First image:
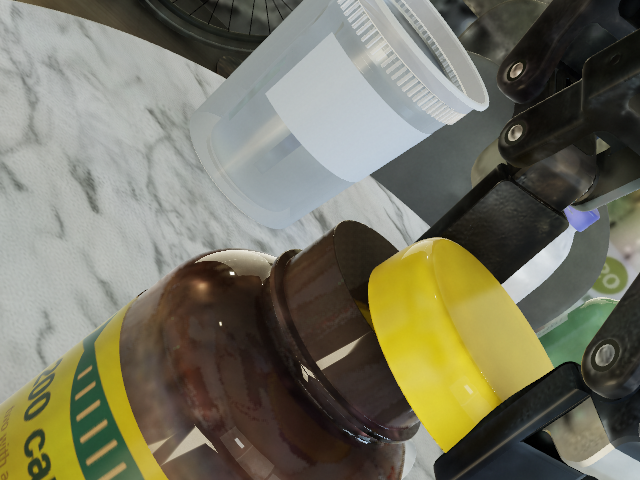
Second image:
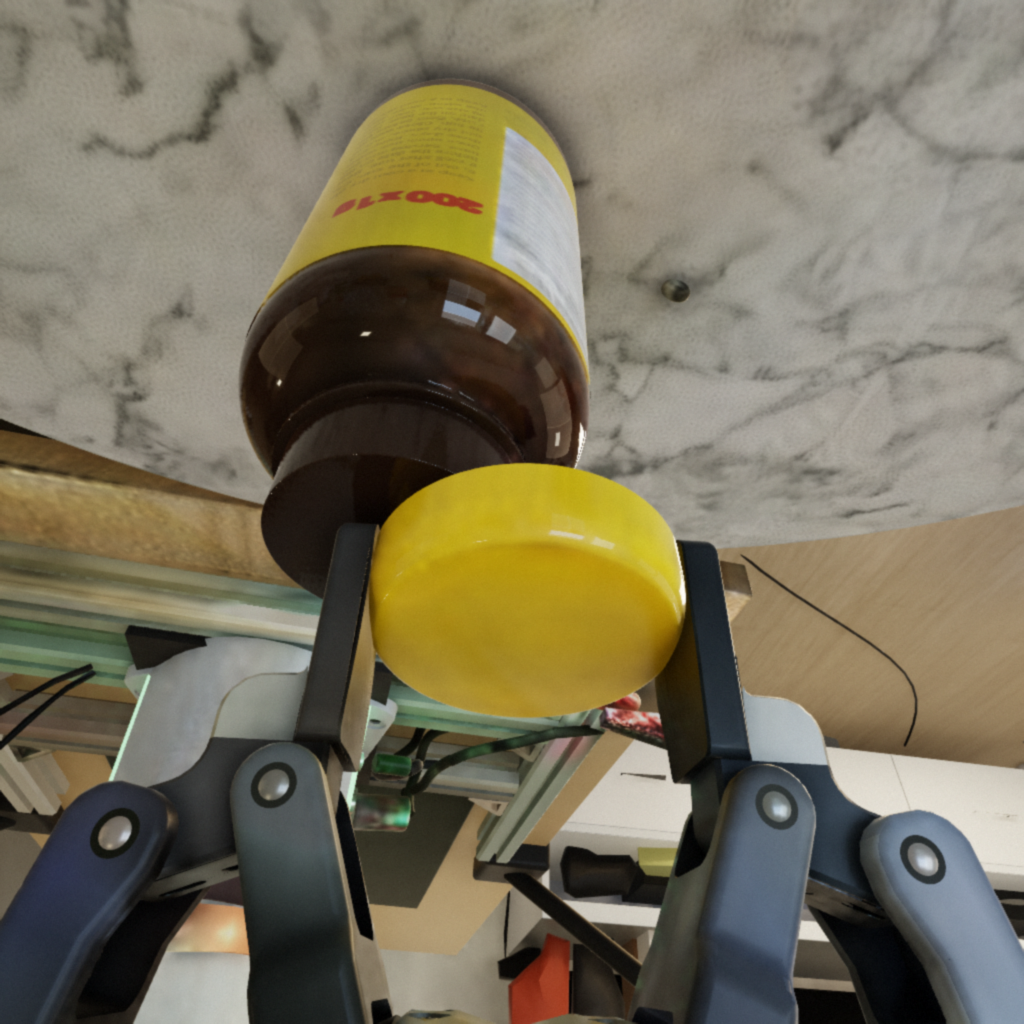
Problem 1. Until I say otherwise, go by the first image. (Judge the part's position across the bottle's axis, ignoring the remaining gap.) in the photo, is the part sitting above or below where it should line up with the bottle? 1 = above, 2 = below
2
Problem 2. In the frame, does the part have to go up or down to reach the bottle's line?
It has to go up in the frame.
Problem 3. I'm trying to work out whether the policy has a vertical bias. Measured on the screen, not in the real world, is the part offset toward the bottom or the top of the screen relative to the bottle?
Bottom
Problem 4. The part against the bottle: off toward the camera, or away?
toward the camera
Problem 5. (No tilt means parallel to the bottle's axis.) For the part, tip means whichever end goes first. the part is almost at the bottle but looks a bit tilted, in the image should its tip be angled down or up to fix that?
its tip should be angled down.
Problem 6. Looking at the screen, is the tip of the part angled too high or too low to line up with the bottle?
Too high
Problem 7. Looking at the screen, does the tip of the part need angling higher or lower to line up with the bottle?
Lower
